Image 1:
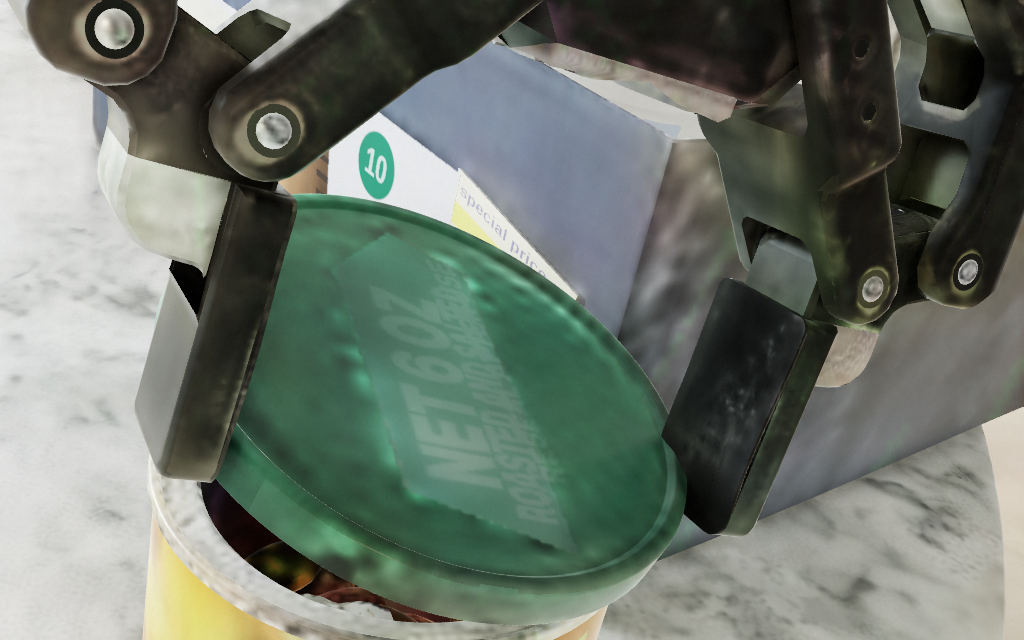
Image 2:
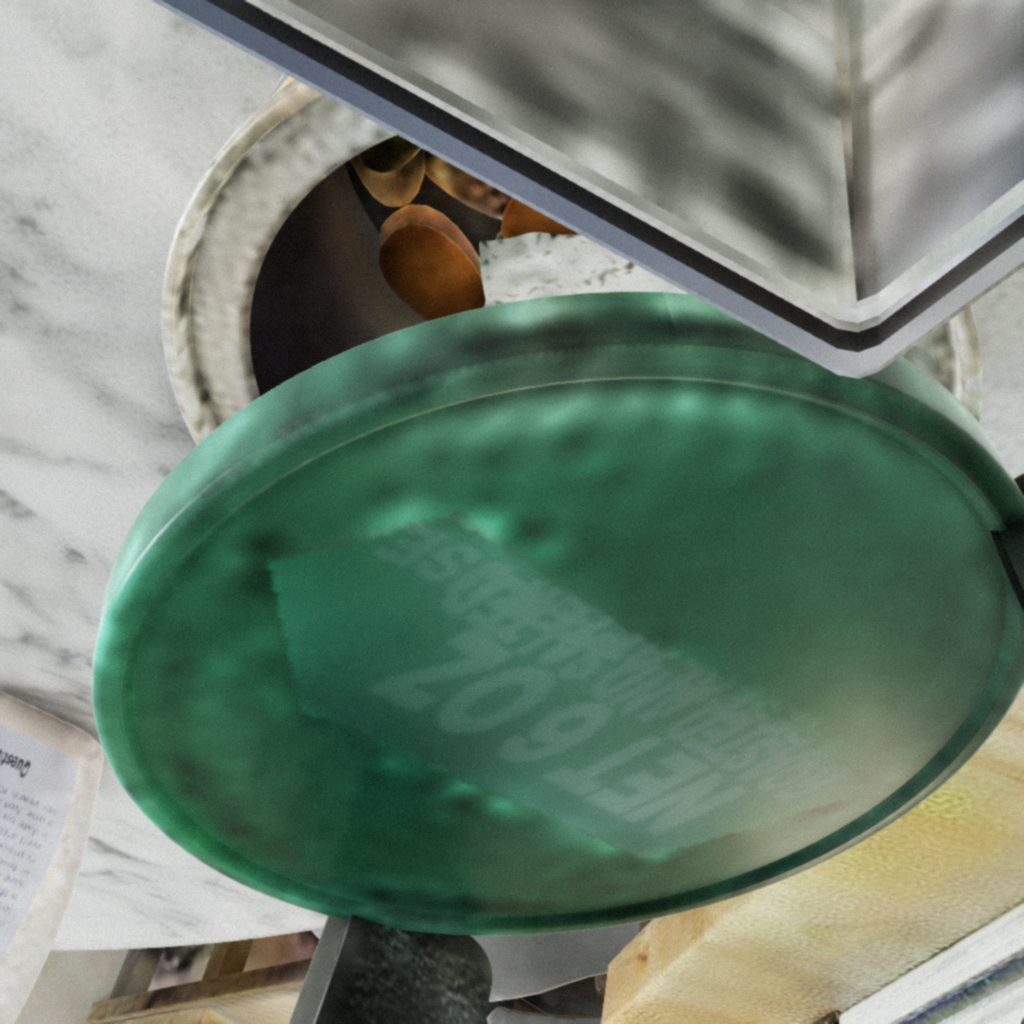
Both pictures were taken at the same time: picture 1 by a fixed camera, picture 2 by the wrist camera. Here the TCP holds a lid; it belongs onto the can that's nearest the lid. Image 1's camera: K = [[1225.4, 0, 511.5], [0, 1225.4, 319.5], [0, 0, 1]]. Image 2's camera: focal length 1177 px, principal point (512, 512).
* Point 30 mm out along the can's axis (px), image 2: (498, 654)
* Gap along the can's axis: 23.1 mm
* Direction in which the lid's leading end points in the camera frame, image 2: [-0.10, -0.71, 0.70]
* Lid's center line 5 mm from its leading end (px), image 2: (577, 707)
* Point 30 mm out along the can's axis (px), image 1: (431, 324)
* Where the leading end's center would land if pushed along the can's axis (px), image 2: (599, 497)
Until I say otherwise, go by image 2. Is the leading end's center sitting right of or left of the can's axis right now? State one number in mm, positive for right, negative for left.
6.8
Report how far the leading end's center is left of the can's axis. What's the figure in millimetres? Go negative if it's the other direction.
-6.8
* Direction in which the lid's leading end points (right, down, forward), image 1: [-0.45, 0.74, 0.50]
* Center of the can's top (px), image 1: (401, 469)
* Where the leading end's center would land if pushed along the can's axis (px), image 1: (404, 511)
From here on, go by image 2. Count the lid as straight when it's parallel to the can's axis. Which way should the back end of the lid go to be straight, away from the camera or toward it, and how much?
Away from the camera, 3 degrees.
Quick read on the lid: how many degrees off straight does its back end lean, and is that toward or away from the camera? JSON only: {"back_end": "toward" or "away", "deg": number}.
{"back_end": "toward", "deg": 3}
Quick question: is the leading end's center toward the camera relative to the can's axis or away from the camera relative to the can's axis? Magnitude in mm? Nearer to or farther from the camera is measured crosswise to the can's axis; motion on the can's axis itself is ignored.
Away, 9.2 mm
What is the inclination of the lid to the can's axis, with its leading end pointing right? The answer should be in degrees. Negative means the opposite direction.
-15
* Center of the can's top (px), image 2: (549, 427)
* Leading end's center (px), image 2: (570, 665)
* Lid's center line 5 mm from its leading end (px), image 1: (442, 375)
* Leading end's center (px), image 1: (428, 398)
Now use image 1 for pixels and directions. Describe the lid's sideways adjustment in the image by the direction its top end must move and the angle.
Left, 15°
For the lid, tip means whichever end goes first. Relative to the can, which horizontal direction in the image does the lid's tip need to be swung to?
Right
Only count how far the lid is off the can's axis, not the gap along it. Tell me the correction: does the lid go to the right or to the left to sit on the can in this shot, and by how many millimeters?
To the left, 2.0 millimeters
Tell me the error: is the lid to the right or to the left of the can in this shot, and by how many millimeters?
To the right, 2.0 millimeters
